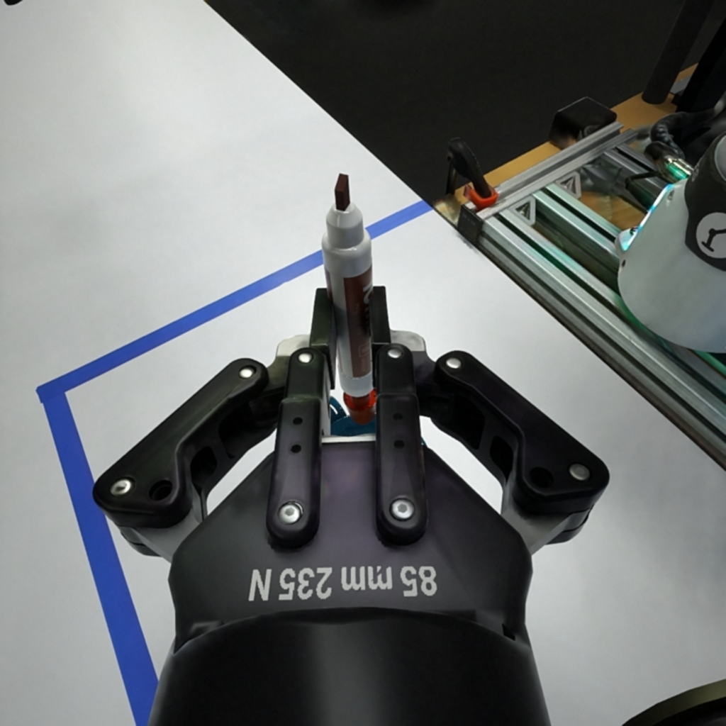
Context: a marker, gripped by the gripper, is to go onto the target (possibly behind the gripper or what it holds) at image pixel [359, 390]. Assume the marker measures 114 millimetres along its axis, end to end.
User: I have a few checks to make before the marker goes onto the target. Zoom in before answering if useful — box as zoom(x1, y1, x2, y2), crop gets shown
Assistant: zoom(290, 320, 390, 420)
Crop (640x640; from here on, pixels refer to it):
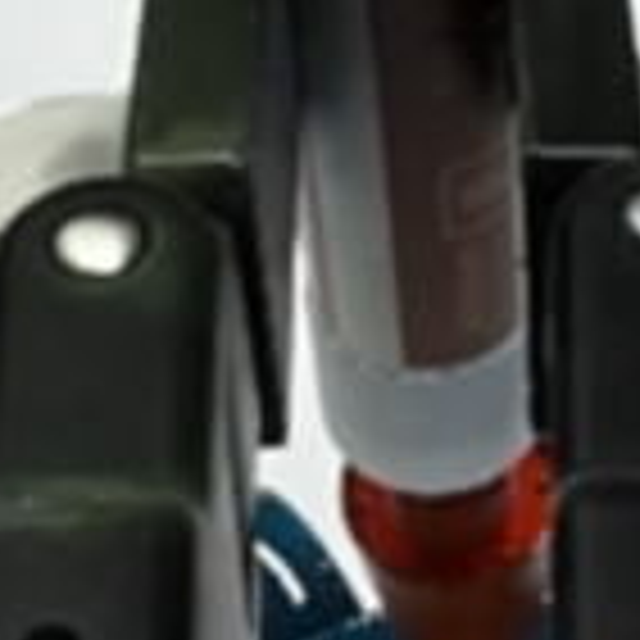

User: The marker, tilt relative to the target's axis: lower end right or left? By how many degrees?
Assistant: left, 2°

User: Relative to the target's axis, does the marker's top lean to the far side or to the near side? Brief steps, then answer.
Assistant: Lower end at (434, 396)
30 mm back along its center line: (415, 167)
If it were straight, that would be at (406, 191)
The difference has a component of 22.9 px to the far side
At about 11.93 px/mm, that's 22.9 / 11.93 = 1.9 mm
Its top leans asin(1.9 / 30) = 4° that way, so its lower end points to the near side
Answer: far side
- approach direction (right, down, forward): [0.05, 0.51, 0.86]
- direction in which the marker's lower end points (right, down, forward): [0.04, 0.57, 0.82]
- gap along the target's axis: 10.2 mm
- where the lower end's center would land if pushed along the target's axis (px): (442, 456)
